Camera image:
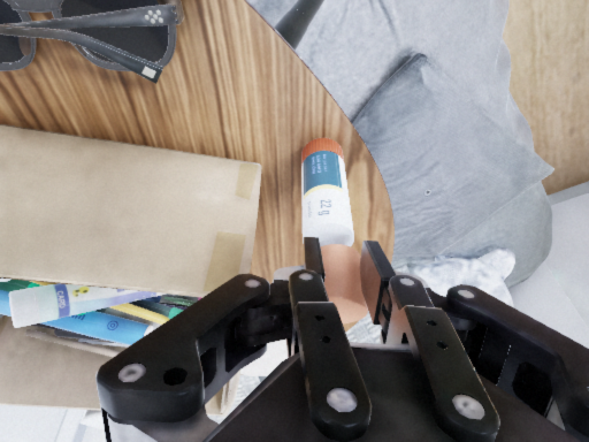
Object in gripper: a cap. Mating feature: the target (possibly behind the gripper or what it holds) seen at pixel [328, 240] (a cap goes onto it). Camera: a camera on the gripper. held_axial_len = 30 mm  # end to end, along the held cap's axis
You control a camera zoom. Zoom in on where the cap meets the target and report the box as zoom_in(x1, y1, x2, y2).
zoom_in(260, 190, 390, 320)
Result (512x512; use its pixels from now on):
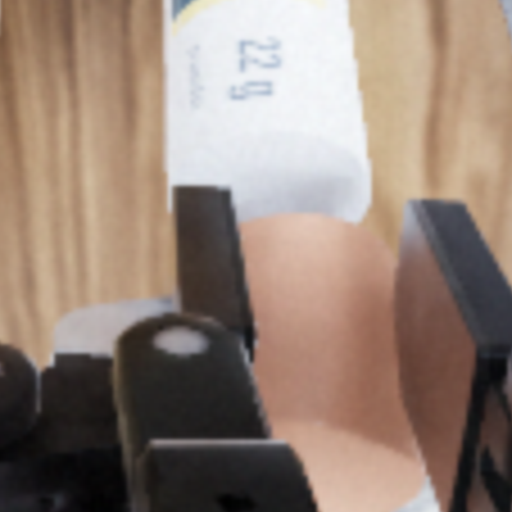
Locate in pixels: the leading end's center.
(291, 278)
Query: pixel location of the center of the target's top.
(269, 198)
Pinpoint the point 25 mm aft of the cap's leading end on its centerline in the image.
(302, 448)
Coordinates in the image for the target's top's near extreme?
(263, 128)
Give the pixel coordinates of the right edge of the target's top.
(372, 190)
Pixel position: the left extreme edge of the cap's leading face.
(186, 284)
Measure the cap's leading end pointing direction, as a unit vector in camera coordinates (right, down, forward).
[0.02, -0.74, 0.68]
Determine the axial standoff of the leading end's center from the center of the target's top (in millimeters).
8.4 mm
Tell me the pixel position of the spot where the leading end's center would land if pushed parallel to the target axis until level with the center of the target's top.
(287, 228)
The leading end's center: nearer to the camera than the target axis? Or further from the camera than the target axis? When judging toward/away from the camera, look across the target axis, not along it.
Further
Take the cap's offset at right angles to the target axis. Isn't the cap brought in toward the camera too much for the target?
No
